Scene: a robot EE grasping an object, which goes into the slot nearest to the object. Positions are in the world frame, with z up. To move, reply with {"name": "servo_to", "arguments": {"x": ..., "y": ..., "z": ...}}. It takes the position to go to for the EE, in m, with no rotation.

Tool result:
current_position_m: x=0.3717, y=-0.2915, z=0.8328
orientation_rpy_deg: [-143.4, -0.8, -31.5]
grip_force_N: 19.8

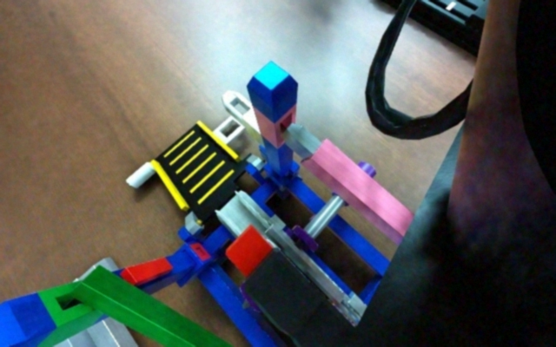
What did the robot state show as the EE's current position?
x=0.3717, y=-0.2915, z=0.8328
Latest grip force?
19.8 N
